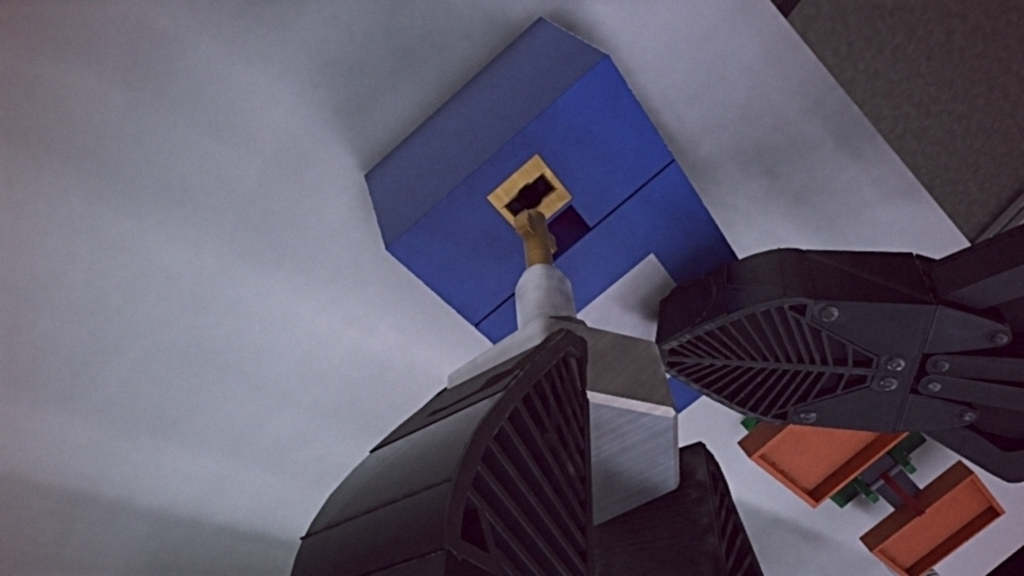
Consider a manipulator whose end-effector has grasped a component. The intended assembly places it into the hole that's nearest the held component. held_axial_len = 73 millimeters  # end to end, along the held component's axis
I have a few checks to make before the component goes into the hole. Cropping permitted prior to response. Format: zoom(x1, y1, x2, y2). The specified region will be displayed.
zoom(410, 30, 680, 300)
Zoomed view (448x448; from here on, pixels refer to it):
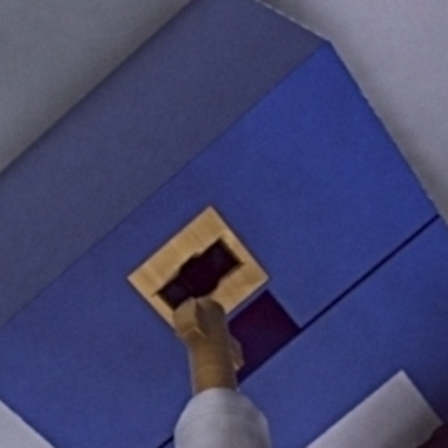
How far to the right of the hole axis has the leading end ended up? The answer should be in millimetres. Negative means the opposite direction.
-5
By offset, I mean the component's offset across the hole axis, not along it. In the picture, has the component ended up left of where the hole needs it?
Yes
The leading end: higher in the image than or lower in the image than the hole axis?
higher
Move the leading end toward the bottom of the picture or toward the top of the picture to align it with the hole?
down
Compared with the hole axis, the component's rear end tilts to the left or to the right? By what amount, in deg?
left, 14 degrees
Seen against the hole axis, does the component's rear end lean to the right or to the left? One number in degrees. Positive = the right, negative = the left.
-14
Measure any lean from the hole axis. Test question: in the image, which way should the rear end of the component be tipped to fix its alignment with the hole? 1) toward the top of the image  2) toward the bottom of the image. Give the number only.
1
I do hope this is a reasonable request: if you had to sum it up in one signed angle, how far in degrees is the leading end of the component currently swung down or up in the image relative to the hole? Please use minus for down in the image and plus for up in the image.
+8°
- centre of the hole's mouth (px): (200, 278)
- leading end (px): (203, 304)
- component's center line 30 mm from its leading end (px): (222, 439)
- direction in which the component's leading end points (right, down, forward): [-0.05, -0.65, 0.76]
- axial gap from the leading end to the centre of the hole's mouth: 18 mm
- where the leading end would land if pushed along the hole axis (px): (168, 256)
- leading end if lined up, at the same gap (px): (237, 326)
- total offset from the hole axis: 7 mm
